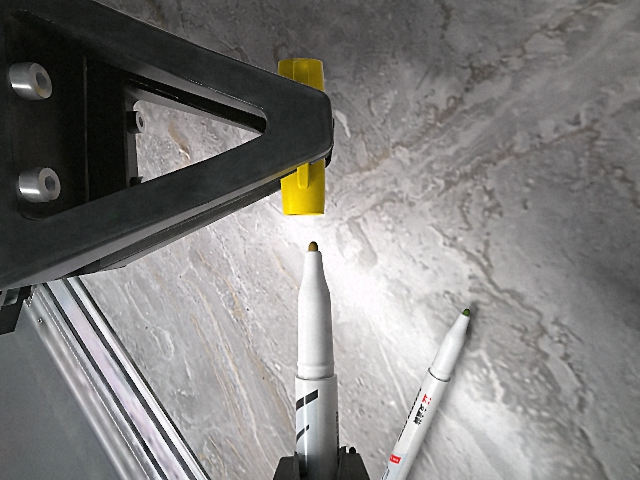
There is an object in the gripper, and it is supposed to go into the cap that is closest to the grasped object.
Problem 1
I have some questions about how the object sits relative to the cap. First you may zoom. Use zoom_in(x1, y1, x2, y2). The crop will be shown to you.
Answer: zoom_in(230, 200, 400, 370)
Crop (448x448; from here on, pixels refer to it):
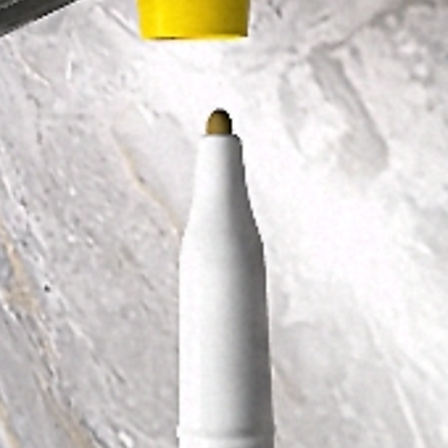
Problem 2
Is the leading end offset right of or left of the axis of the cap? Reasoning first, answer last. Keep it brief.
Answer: Leading end at [219, 108], cap at [194, 38]
Gap along the axis ≈ 6.9 mm
Pushed straight in, it lands at [217, 35]
Its miss has a component of 22.5 px right
Scale that way ≈ 10.21 px/mm
Offset = 22.5 / 10.21 = 2.2 mm
Final answer: right
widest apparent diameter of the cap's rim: 94 px
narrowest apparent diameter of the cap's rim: 4 px
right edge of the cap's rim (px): [242, 37]
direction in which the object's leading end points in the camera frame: [-0.03, -0.99, 0.14]
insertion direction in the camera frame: [-0.02, -1.00, -0.02]
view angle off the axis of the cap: 88°
